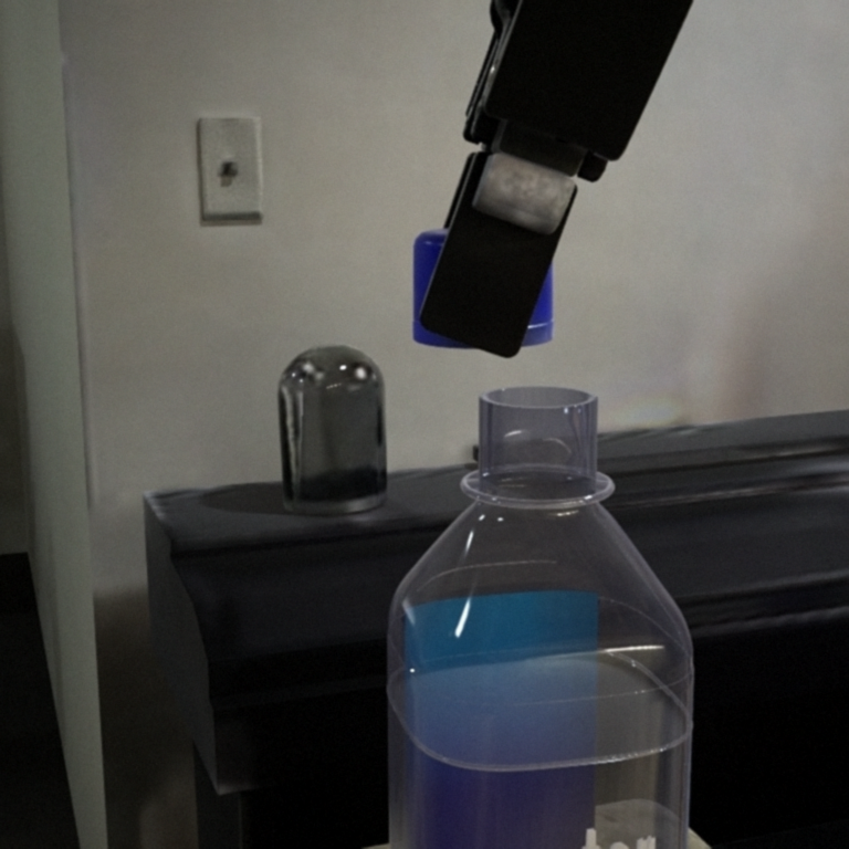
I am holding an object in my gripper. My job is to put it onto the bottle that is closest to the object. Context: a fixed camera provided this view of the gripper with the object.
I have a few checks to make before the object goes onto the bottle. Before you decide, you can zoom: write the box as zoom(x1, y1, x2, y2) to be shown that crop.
zoom(330, 230, 650, 550)
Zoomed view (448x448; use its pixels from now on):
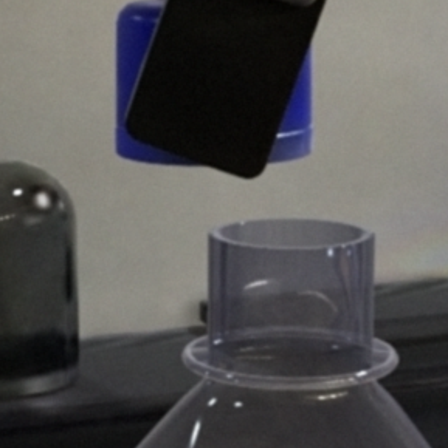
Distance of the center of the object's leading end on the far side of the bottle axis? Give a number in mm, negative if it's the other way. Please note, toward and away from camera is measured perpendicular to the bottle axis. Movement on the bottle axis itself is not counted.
10.9
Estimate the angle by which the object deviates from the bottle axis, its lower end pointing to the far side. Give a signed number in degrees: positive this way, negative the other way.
0
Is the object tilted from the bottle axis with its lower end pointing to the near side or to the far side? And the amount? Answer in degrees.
0°
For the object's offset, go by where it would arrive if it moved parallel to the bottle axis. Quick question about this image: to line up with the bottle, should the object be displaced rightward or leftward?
It should be displaced rightward.
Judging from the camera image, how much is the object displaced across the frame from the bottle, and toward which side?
11.9 mm toward the left
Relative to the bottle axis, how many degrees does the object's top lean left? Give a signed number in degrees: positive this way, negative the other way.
0
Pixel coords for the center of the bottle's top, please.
(290, 233)
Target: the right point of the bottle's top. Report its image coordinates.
(375, 233)
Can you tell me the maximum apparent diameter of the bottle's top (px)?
168 px
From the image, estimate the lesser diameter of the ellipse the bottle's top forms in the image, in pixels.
32 px
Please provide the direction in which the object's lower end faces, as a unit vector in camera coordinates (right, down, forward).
[0.01, 0.98, 0.20]
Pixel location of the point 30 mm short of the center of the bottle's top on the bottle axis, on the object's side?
(293, 34)
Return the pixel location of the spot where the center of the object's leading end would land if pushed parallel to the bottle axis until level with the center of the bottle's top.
(213, 219)
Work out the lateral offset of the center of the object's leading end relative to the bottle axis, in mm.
16.2 mm
